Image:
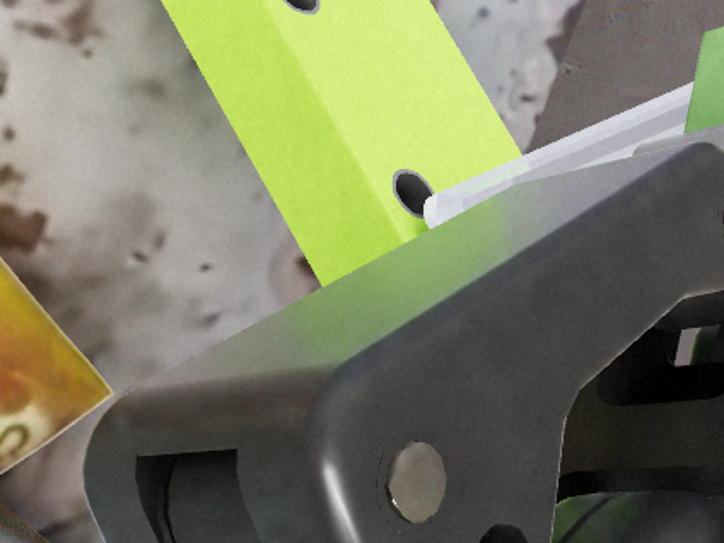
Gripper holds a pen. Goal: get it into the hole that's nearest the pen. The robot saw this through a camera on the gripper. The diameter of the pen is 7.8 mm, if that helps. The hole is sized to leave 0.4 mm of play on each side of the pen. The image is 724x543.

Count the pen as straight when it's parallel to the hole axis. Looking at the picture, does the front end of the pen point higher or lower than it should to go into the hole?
higher
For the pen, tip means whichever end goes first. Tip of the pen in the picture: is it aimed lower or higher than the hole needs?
higher
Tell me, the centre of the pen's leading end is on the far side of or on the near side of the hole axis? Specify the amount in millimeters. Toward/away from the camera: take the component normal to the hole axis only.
3.7 mm to the near side
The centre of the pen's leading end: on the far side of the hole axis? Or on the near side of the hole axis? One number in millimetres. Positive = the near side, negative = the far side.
3.7
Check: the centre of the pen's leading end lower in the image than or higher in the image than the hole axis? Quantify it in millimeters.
5.7 mm lower
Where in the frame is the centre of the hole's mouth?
(414, 193)
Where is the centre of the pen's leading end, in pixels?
(436, 218)
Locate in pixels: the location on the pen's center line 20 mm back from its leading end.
(527, 179)
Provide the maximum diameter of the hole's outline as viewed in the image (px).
50
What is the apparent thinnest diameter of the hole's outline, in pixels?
29
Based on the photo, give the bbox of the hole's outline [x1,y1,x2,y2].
[395, 173, 433, 214]
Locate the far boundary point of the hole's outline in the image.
(426, 185)
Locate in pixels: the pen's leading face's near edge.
(424, 227)
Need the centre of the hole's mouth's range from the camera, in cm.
20.0 cm
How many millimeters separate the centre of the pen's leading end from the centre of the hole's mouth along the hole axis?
3.2 mm
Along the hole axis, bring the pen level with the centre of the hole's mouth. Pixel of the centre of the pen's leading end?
(424, 227)
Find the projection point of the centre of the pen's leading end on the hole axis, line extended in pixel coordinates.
(426, 184)
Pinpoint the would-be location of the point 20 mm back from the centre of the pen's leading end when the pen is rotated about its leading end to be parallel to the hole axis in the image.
(516, 159)
